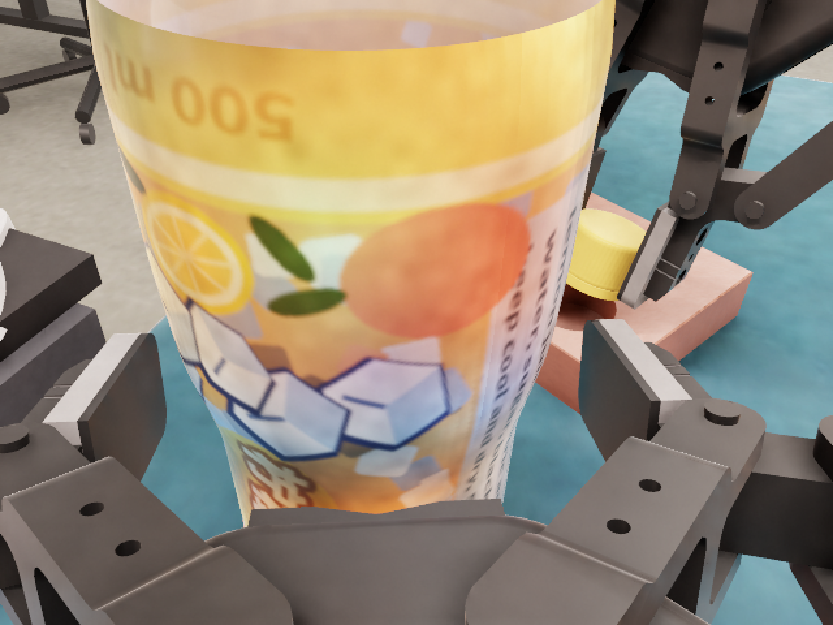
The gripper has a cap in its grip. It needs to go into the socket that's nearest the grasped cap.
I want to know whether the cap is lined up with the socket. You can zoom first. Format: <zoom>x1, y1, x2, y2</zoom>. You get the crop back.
<zoom>470, 210, 660, 400</zoom>
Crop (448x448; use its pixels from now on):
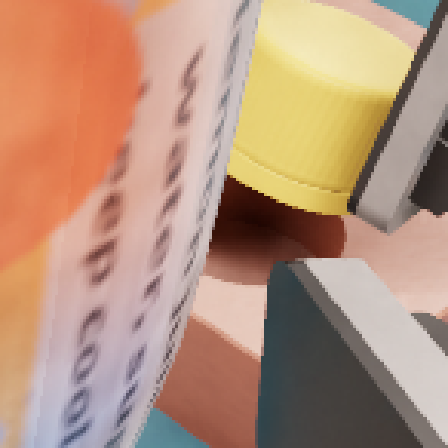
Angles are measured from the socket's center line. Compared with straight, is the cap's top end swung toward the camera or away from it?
The top end is swung away from the camera.
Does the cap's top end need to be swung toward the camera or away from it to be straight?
The top end needs to be swung toward the camera.
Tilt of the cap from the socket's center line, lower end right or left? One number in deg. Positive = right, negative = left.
-12
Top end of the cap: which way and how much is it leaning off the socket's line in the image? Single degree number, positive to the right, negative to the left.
12°
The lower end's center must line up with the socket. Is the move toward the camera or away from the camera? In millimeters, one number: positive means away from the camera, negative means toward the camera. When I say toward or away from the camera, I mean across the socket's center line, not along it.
+2.5
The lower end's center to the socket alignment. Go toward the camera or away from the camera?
away
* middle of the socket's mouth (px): (245, 222)
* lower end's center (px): (288, 158)
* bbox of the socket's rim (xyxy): [146, 163, 345, 286]
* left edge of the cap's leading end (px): (195, 122)
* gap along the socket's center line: 15.6 mm
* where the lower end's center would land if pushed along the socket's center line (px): (272, 237)
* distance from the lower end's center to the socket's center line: 5.2 mm
